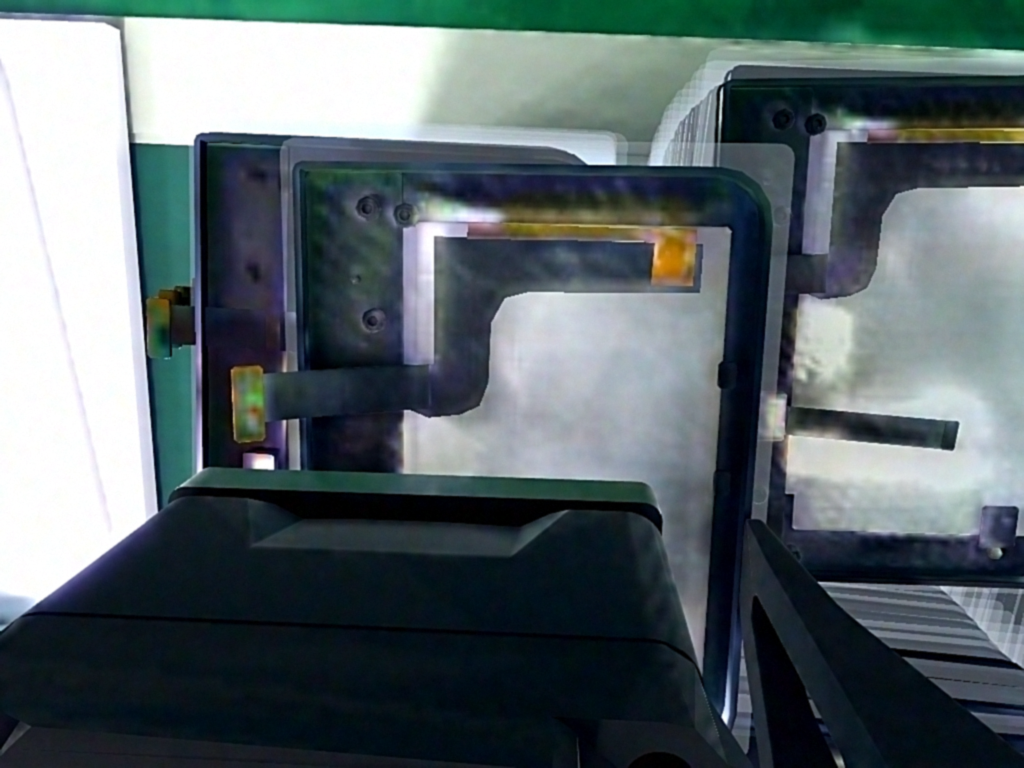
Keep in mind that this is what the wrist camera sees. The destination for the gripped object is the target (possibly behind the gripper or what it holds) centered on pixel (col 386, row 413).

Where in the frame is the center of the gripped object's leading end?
(525, 463)
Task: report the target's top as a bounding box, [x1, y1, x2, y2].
[191, 129, 606, 677]
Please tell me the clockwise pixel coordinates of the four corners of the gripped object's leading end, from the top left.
(279, 137), (795, 144), (747, 758), (297, 732)
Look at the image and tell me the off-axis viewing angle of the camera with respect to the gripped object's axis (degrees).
16°
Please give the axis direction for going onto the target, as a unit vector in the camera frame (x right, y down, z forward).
[0.09, -0.17, 0.98]
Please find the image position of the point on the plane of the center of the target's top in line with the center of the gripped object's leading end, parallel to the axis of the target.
(530, 446)
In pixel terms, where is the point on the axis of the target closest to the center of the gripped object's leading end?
(370, 427)
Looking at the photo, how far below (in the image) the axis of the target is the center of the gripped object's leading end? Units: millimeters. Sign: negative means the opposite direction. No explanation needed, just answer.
+7.0
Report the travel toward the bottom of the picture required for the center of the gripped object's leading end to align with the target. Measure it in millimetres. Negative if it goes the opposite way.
-7.0
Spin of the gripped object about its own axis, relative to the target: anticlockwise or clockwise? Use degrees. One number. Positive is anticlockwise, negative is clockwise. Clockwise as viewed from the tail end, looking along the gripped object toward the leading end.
+2
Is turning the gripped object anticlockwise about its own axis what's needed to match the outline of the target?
no
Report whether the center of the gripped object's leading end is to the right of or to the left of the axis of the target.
right
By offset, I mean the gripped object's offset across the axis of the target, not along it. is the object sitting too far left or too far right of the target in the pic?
too far right
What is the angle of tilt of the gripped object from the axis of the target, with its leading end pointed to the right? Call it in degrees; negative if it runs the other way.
-1
